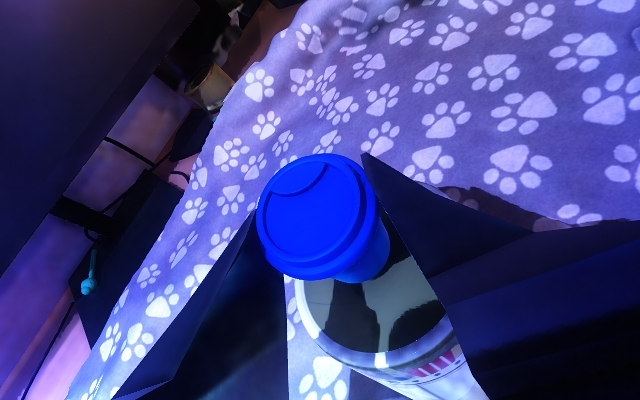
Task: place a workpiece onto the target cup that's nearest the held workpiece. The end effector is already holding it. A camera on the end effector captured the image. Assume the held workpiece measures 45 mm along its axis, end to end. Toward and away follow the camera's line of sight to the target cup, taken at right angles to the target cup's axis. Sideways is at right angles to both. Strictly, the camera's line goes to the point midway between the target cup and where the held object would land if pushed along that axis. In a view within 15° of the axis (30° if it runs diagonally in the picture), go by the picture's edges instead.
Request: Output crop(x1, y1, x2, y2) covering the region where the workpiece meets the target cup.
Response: crop(280, 40, 640, 400)
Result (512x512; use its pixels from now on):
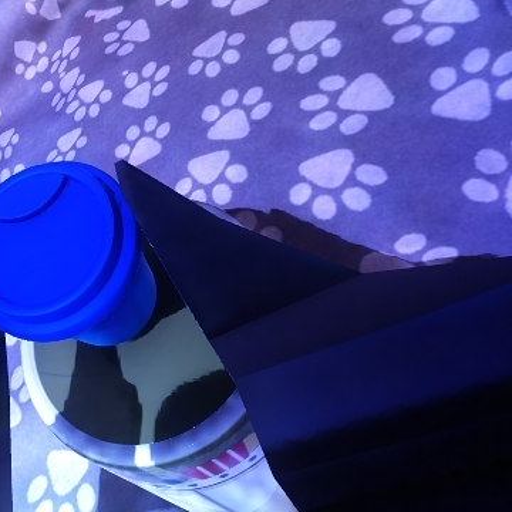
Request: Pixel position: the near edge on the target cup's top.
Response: (250,406)
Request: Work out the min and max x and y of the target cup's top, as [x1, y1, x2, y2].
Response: [22, 196, 280, 469]
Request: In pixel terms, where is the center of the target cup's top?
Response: (132,315)
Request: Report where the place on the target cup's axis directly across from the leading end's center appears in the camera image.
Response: (119,305)
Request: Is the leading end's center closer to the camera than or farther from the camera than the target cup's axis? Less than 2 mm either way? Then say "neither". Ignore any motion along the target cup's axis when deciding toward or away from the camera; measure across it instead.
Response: farther
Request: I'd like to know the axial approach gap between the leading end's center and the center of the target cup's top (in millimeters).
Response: 7.8 mm
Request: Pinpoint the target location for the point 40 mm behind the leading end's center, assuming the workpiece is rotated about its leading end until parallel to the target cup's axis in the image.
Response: (16,225)
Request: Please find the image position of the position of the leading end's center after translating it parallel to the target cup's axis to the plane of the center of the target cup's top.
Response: (121,306)
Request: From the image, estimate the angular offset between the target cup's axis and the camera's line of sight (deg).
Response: 34.1 degrees
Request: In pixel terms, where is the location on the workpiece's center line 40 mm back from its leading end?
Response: (45,243)
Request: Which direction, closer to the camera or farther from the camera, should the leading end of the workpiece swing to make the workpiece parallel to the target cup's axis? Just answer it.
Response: closer
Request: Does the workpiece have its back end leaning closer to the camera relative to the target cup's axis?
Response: yes
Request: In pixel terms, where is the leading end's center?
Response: (107,296)
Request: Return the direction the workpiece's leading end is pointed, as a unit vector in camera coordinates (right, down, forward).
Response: [0.40, 0.38, 0.83]
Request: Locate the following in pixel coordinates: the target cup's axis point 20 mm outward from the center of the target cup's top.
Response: (95,287)
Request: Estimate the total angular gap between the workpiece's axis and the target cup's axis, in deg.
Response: 13.6 degrees
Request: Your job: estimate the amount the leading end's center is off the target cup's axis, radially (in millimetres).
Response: 4.7 mm
